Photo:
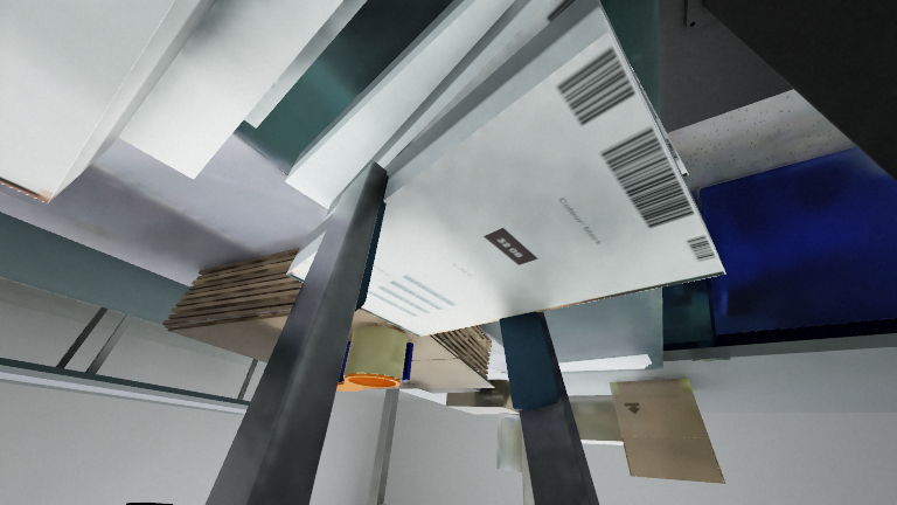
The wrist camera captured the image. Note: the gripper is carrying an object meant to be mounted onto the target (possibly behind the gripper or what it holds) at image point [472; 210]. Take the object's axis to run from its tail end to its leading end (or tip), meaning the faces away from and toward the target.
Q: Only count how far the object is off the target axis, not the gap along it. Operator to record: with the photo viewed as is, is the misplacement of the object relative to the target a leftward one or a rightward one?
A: Leftward
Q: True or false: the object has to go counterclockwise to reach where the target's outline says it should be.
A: True.
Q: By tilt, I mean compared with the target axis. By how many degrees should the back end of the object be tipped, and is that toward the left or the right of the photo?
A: 6°, toward the right.
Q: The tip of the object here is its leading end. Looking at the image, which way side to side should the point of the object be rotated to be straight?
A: Left
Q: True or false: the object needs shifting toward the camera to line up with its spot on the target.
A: False
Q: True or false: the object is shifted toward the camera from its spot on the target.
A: True
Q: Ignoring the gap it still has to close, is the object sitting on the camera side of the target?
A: Yes
